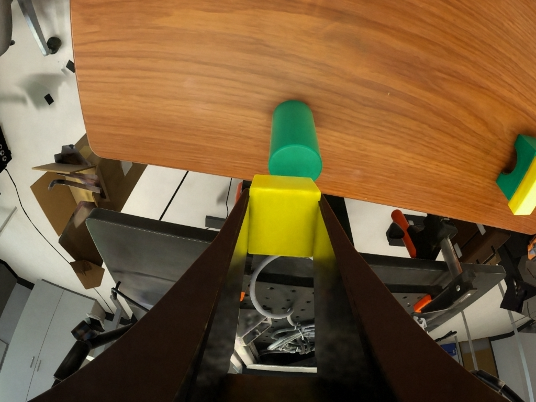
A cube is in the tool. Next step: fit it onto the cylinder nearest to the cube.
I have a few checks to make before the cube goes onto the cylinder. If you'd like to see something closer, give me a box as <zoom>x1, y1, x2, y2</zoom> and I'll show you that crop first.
<zoom>190, 110, 380, 300</zoom>
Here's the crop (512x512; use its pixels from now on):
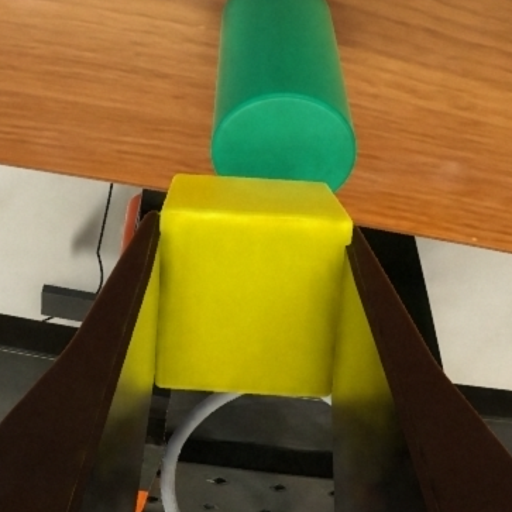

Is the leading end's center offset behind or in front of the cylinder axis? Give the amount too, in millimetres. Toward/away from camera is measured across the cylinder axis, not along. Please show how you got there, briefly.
Leading end at (245, 254), cylinder at (284, 156)
Gap along the axis ≈ 18.1 mm
Pushed straight on, it lands at (247, 193)
Its miss has a component of 36.7 px away from the viewer
Scale that way ≈ 3.84 px/mm
Offset = 36.7 / 3.84 = 9.6 mm
=> 9.6 mm behind

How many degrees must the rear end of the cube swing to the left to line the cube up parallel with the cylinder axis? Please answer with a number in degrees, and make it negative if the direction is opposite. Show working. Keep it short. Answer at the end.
Leading end at (245, 254)
20 mm back along its center line: (246, 290)
If it were straight, that would be at (243, 336)
The difference has a component of 4.6 px to the right
At about 5.98 px/mm, that's 4.6 / 5.98 = 0.8 mm
Its rear end leans asin(0.8 / 20) = 2° that way, so its leading end points to the left
=> 2

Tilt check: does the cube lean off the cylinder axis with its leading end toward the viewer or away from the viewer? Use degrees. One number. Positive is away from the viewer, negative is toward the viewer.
27

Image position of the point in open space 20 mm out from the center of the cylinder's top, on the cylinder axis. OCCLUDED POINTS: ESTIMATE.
(286, 223)
